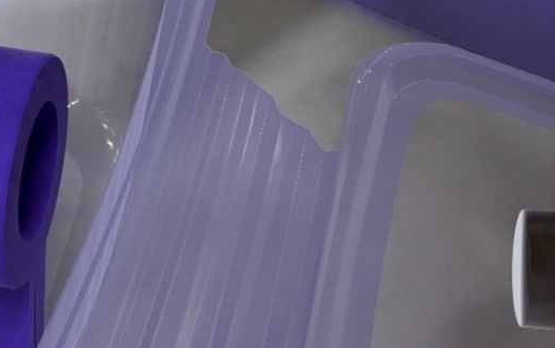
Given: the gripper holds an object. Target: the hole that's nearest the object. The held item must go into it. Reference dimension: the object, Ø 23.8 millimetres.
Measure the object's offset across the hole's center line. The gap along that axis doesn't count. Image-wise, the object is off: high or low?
Low
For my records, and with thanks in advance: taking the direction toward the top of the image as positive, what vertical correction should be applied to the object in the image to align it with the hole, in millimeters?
+1.8 mm
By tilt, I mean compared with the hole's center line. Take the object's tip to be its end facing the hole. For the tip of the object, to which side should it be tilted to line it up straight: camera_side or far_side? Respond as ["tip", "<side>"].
["tip", "camera_side"]
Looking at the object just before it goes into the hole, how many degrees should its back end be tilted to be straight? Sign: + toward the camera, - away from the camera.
-3°
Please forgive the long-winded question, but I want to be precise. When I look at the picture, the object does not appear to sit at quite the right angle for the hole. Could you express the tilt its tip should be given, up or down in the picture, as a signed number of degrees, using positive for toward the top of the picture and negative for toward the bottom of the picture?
+6°
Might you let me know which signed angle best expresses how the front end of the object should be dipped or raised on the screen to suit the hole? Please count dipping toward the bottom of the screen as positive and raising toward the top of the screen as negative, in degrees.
-6°
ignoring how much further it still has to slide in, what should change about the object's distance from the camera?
make it closer
